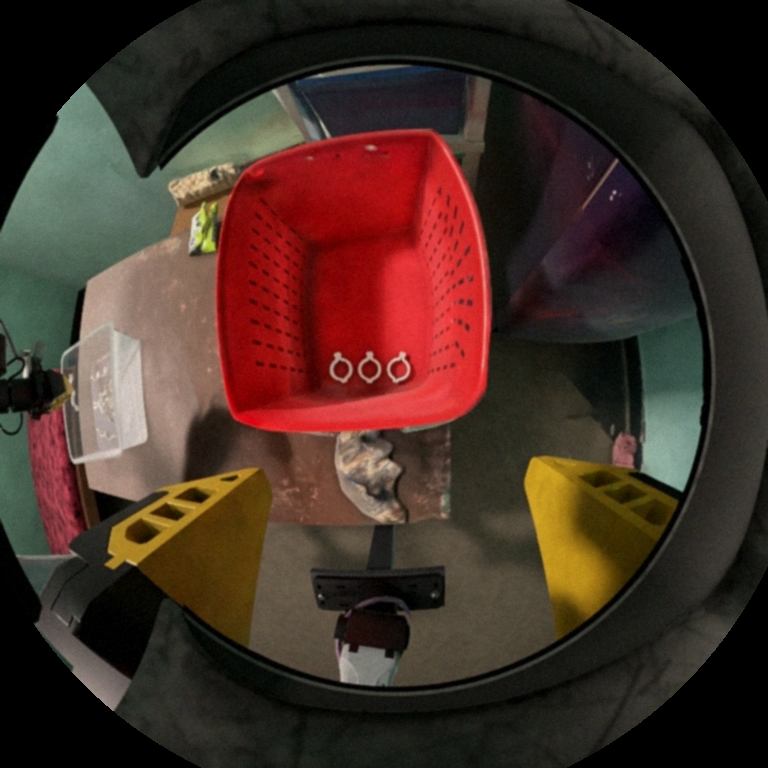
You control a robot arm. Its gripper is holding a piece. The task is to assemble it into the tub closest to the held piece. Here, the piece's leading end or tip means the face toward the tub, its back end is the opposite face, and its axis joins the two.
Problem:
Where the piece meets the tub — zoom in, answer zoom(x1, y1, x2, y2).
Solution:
zoom(0, 270, 220, 490)
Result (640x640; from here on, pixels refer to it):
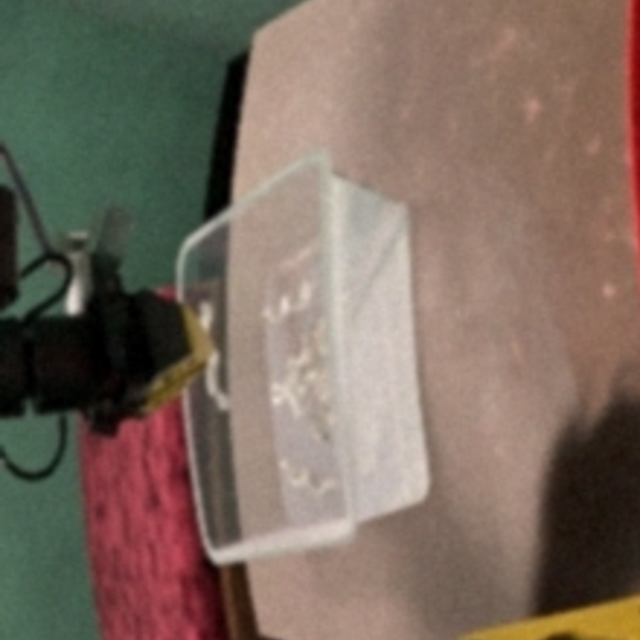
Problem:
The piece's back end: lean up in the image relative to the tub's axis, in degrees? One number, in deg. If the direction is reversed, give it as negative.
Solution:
-2
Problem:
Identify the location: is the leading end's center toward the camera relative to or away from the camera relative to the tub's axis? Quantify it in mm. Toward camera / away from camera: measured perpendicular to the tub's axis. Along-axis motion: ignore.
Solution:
Can't tell exactly from this view: probably between 26 mm away and 46 mm away. I'd look again from closer, or from another side.
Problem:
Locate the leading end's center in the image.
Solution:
[215, 358]
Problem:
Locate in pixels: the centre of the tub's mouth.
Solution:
[246, 371]
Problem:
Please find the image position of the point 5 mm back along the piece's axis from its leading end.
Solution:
[210, 358]
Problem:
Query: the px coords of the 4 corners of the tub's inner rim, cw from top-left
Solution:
[180, 253], [321, 151], [355, 527], [210, 553]
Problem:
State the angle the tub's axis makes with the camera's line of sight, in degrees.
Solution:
62°
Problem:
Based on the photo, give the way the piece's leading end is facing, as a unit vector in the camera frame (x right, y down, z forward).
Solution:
[0.10, -0.02, 0.99]
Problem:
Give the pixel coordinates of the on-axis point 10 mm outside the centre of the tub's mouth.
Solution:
[234, 371]
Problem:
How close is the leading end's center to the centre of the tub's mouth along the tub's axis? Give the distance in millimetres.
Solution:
Can't tell exactly from this far: probably 0 to 51 mm. A closer look would help.
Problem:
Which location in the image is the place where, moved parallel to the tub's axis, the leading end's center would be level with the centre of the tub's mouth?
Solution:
[223, 358]
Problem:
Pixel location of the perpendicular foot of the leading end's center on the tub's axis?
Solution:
[238, 371]
